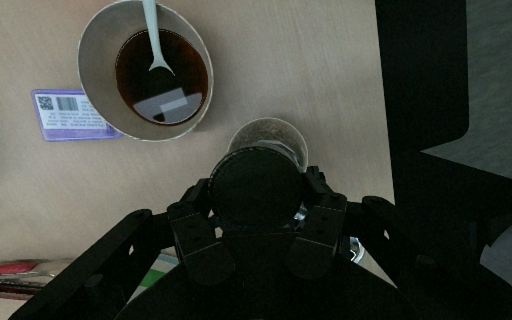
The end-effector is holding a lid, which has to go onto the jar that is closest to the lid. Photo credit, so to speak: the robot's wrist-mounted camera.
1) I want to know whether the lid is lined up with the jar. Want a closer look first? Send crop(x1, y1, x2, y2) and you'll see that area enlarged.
crop(160, 90, 340, 270)
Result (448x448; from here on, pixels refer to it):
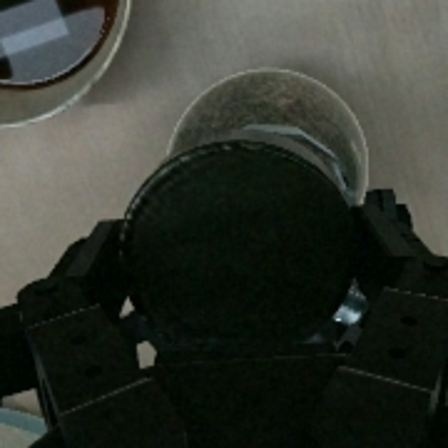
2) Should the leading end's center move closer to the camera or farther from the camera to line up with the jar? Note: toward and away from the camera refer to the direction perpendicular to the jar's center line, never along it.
Farther
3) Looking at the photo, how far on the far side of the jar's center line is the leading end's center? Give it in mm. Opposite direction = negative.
-3.8
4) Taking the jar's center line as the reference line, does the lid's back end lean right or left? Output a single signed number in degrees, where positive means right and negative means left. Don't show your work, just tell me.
0
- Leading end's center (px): [241, 235]
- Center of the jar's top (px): [269, 216]
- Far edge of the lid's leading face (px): [258, 328]
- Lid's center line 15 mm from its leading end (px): [242, 255]
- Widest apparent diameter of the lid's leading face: 217 px
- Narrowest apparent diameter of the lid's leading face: 201 px
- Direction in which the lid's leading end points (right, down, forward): [-0.03, -0.28, 0.96]
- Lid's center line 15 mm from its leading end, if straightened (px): [243, 255]
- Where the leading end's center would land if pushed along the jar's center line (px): [238, 211]
